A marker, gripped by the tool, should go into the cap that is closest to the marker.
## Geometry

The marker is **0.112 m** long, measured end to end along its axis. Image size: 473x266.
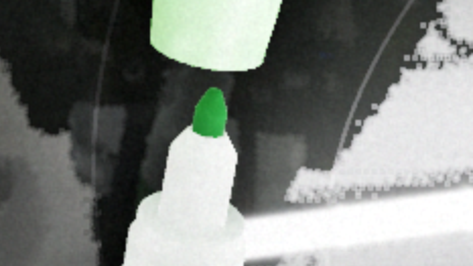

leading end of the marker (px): (215, 89)
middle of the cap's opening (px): (207, 48)
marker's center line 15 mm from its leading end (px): (196, 190)
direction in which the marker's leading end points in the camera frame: [0.18, -0.91, -0.36]
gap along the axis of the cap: 3.9 mm
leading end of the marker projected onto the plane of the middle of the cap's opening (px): (220, 61)
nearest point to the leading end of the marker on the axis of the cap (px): (201, 75)

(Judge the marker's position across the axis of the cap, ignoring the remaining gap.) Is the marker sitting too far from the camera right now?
No

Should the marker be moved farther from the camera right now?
Yes

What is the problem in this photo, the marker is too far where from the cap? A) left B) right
B

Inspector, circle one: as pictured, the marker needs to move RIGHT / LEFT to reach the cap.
Left
